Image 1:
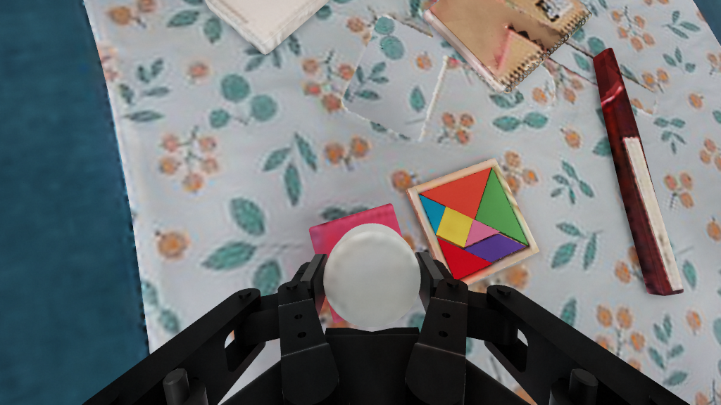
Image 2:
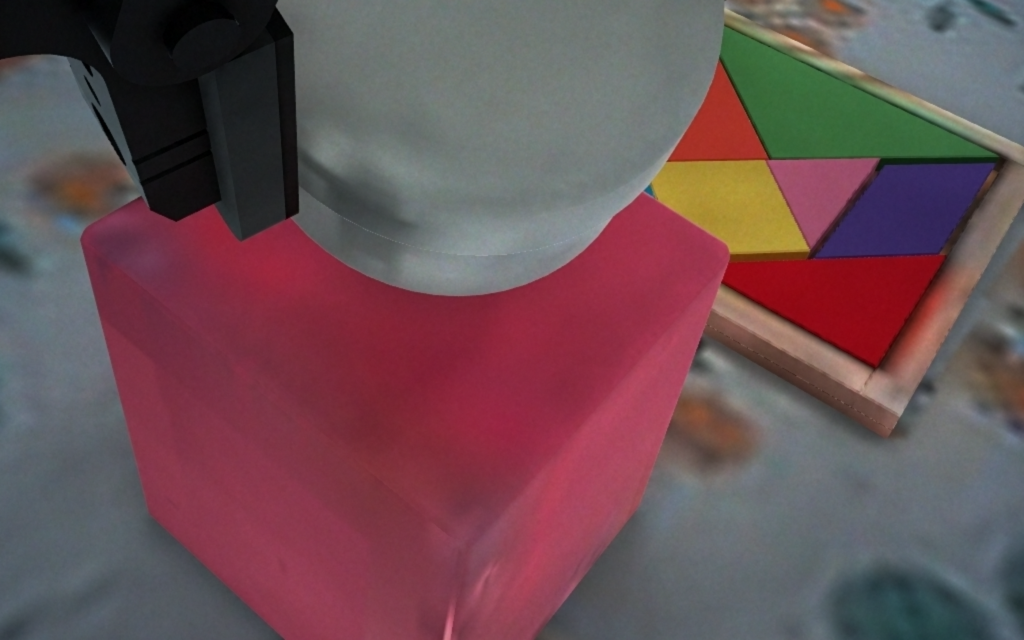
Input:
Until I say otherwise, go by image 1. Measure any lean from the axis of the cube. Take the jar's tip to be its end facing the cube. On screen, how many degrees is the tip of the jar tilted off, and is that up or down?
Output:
20°, up
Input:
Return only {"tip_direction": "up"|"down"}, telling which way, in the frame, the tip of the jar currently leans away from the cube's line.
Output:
{"tip_direction": "up"}
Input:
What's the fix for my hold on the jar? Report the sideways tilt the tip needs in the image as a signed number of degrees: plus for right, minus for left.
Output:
-10°
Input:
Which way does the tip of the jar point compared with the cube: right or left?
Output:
Right
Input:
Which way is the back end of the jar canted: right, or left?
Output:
It's canted left.
